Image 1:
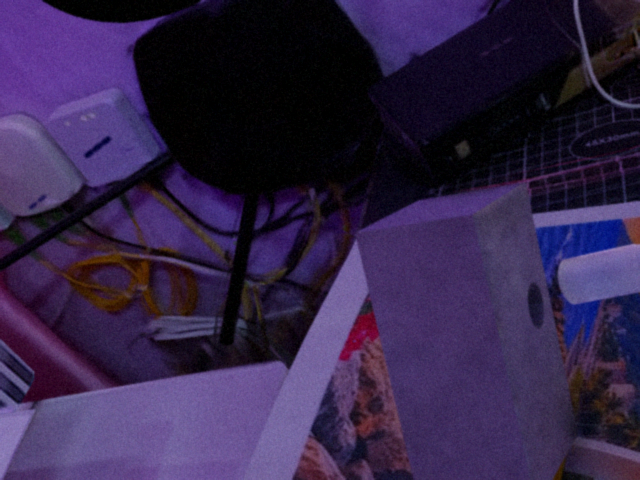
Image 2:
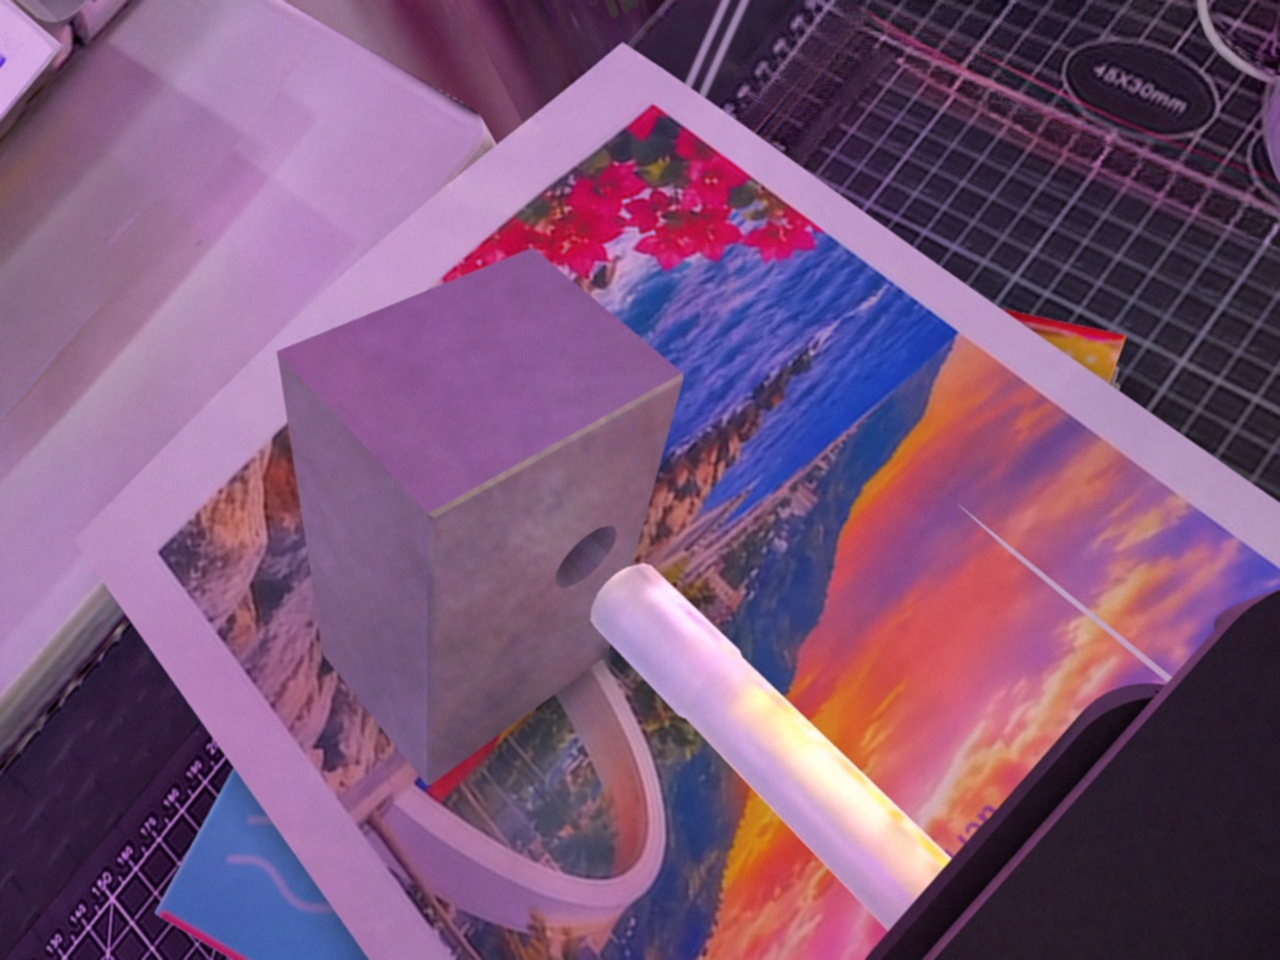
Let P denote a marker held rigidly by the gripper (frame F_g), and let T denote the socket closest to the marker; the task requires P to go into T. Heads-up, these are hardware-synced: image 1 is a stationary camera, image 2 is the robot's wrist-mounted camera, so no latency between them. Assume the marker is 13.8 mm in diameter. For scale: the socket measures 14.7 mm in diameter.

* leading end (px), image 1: (565, 282)
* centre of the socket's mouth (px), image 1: (536, 305)
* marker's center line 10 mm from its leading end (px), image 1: (597, 275)
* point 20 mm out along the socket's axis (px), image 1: (599, 299)
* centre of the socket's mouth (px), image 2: (586, 557)
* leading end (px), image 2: (618, 591)
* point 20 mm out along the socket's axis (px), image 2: (662, 632)
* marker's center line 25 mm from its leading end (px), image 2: (720, 693)
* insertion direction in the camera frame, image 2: [-0.68, -0.62, 0.39]
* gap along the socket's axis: 12.2 mm
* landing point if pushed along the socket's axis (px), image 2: (571, 544)
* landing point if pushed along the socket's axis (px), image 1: (526, 286)
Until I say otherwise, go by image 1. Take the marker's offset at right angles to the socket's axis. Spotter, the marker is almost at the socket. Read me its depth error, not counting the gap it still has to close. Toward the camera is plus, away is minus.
+6.6 mm
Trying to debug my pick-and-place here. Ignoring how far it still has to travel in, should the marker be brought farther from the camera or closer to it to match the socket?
Farther
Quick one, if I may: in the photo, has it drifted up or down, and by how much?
Up, 6.1 mm
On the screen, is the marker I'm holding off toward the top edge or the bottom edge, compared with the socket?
top
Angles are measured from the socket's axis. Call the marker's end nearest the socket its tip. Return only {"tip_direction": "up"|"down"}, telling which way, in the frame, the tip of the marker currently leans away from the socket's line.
{"tip_direction": "down"}
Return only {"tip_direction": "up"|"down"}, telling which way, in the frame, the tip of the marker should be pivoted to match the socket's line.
{"tip_direction": "up"}
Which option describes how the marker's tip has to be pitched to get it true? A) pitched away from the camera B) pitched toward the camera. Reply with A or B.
B
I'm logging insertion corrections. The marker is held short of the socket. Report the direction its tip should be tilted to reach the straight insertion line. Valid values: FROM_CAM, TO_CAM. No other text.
TO_CAM
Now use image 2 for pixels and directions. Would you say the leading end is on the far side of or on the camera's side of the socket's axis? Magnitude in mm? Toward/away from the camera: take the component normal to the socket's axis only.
9.0 mm to the camera's side
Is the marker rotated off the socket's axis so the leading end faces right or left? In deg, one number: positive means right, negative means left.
0
